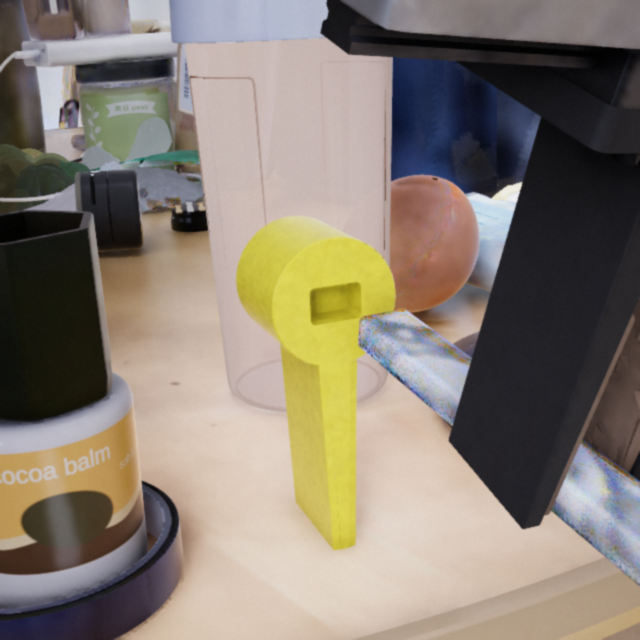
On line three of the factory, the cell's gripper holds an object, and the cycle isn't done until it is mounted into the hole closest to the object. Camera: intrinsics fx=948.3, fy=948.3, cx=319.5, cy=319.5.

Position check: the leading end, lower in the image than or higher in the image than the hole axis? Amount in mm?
1 mm higher
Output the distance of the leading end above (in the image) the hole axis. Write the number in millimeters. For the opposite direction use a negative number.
1
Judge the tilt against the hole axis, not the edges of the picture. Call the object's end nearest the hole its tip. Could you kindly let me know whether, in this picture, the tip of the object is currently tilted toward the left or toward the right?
The tip is tilted toward the left.
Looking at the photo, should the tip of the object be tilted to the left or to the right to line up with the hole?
To the right.
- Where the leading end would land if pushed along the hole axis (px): x=337, y=298
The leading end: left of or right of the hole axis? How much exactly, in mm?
0 mm
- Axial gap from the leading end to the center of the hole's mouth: 28 mm
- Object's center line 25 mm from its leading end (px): x=435, y=370
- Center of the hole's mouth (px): x=336, y=303
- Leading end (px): x=380, y=326
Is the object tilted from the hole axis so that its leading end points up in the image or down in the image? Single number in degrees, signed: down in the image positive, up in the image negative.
-8
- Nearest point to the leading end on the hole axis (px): x=378, y=332
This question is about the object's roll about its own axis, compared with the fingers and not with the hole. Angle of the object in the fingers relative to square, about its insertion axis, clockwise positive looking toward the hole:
-6°
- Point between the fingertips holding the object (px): x=539, y=467
